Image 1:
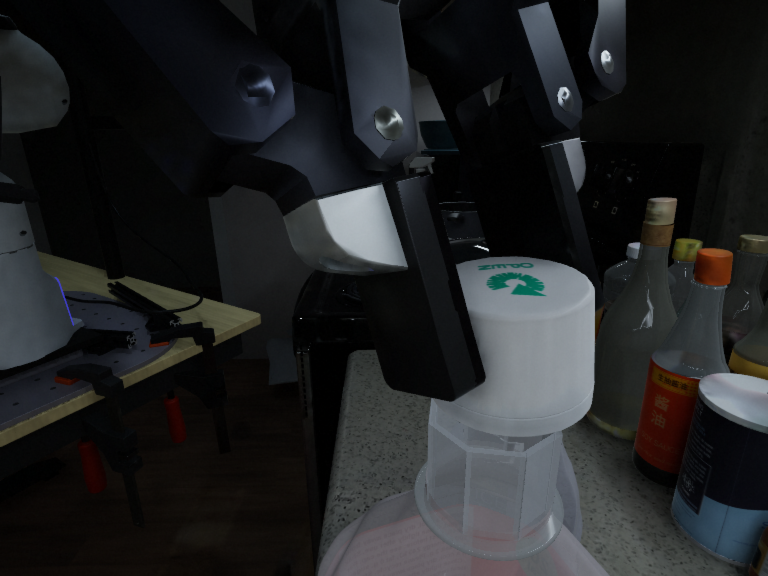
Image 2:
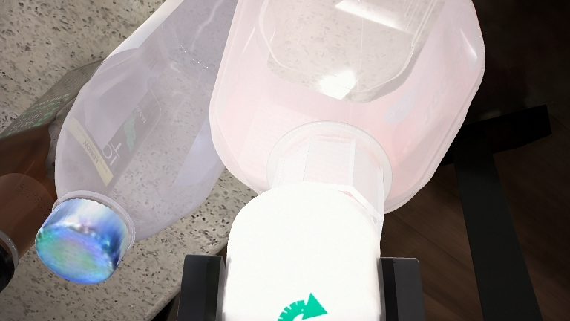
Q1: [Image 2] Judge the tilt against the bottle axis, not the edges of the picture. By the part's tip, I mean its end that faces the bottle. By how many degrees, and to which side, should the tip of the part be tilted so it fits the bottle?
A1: 6° to the right
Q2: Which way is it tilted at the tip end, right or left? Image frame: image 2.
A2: left
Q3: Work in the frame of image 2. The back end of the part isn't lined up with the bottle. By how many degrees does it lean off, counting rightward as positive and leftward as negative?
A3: +6°
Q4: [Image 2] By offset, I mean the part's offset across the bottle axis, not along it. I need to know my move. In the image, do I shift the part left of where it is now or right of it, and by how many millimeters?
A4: Right of it, 3.9 mm
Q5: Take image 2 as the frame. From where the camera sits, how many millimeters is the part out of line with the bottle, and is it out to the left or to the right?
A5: 3.9 mm, to the left
